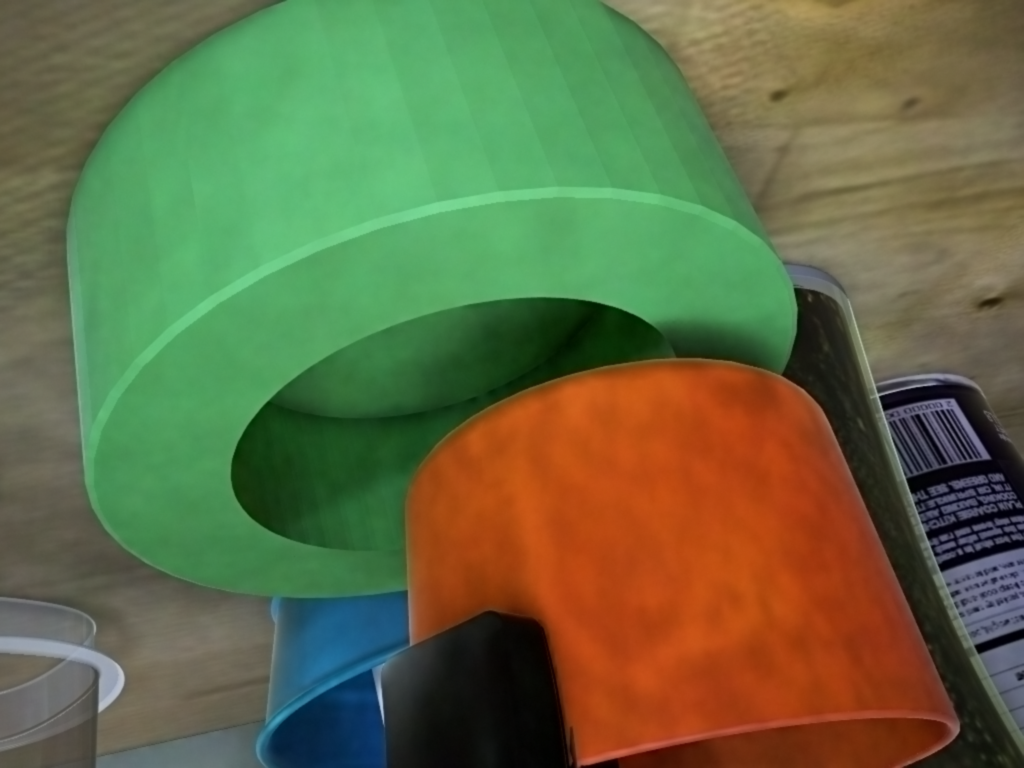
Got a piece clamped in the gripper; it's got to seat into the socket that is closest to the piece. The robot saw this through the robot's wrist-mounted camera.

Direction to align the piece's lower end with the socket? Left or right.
left

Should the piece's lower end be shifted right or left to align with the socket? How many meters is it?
left, 0.021 m

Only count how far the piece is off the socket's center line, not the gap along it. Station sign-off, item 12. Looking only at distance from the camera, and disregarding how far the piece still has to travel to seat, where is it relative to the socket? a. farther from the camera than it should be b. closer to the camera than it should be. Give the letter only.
a

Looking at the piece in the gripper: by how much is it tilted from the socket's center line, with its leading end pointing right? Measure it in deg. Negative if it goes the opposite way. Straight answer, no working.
6.9

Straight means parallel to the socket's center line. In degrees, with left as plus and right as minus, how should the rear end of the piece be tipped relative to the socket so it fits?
-6.9°

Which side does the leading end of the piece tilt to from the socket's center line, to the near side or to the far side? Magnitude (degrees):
near side, 1.1°

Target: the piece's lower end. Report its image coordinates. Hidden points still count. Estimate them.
[610, 456]

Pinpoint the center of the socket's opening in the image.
[463, 442]

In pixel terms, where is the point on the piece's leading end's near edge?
[590, 360]

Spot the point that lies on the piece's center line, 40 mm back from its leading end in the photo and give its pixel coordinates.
[669, 711]

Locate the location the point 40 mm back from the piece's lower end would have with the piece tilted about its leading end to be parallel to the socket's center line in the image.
[702, 701]

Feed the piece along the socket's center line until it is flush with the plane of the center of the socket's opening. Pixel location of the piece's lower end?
[596, 418]
